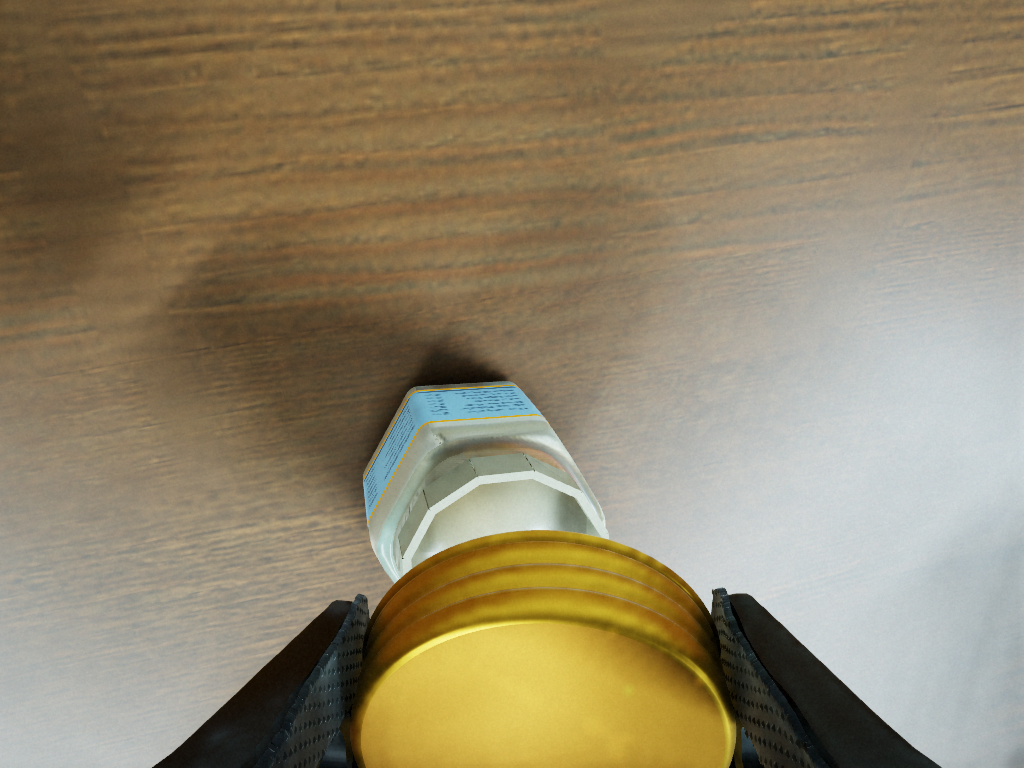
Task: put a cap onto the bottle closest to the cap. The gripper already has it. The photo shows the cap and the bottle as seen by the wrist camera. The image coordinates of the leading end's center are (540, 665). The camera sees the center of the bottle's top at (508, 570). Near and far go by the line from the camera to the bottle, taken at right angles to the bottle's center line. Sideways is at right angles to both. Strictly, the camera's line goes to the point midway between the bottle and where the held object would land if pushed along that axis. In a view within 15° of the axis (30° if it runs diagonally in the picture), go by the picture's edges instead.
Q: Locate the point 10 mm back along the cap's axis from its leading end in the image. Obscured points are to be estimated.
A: (541, 741)

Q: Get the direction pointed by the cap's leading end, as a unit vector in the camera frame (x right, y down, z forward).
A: [0.02, -0.49, 0.87]

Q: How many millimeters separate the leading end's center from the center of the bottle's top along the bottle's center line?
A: 37.3 mm

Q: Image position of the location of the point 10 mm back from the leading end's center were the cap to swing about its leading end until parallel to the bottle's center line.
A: (564, 723)

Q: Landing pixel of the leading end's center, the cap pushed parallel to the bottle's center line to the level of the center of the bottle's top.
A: (482, 526)

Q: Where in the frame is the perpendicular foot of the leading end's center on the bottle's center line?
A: (575, 722)

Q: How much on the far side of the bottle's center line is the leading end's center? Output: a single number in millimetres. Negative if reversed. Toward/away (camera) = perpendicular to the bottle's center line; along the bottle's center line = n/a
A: -9.4

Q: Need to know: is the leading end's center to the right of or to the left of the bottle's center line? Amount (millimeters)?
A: 1.1 mm left

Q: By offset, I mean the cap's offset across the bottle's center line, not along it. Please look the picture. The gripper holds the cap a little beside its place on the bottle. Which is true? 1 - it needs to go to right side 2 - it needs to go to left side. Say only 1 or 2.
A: 1

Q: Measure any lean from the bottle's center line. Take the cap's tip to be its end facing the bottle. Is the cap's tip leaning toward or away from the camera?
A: It's leaning toward the camera.

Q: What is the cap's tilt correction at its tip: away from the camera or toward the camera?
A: The tip needs 8° away from the camera.

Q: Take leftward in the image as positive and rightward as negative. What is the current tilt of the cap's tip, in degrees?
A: -17°

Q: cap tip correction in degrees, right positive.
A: -17

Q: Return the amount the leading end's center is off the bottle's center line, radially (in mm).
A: 9.5
